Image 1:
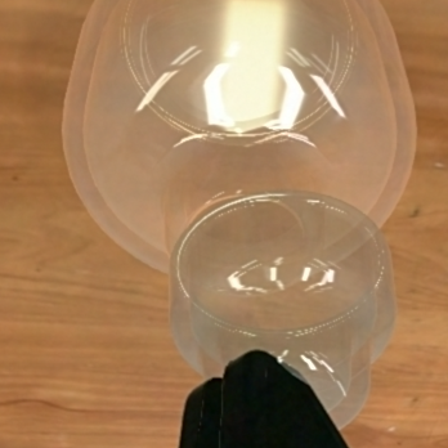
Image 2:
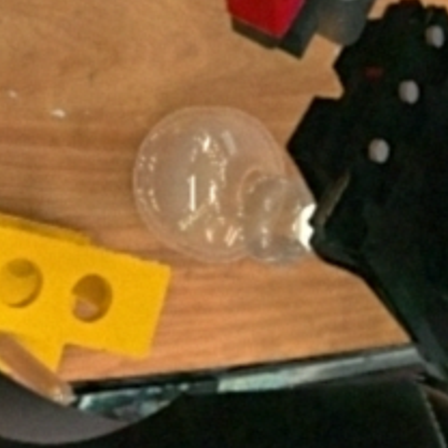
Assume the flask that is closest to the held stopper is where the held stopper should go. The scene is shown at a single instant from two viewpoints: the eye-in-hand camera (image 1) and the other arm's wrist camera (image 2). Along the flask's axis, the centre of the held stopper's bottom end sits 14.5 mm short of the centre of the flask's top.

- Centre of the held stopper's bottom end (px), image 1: (281,267)
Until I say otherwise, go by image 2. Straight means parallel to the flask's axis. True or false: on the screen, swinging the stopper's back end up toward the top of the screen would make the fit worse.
True
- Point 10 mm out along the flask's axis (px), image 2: (273,196)
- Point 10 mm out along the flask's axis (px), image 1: (246,283)
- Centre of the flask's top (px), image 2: (260,193)
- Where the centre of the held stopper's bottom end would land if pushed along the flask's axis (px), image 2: (251,214)
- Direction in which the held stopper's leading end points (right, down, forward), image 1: [-0.09, -0.75, 0.66]
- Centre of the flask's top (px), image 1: (245,246)
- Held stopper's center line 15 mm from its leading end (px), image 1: (285,334)
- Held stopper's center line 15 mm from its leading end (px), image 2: (290,222)
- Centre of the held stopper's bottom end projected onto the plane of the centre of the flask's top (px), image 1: (277,213)
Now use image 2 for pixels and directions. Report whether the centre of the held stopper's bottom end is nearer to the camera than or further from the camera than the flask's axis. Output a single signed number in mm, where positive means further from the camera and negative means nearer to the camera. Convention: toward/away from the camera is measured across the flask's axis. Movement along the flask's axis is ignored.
-3
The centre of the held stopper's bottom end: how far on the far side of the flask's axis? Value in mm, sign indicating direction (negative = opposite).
-3
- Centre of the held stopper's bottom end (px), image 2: (269,219)
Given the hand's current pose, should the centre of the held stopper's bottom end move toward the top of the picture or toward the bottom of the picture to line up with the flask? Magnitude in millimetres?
10 mm up
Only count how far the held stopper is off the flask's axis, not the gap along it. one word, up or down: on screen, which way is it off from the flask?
down
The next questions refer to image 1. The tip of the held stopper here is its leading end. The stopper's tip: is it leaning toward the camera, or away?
toward
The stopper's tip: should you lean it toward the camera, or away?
away
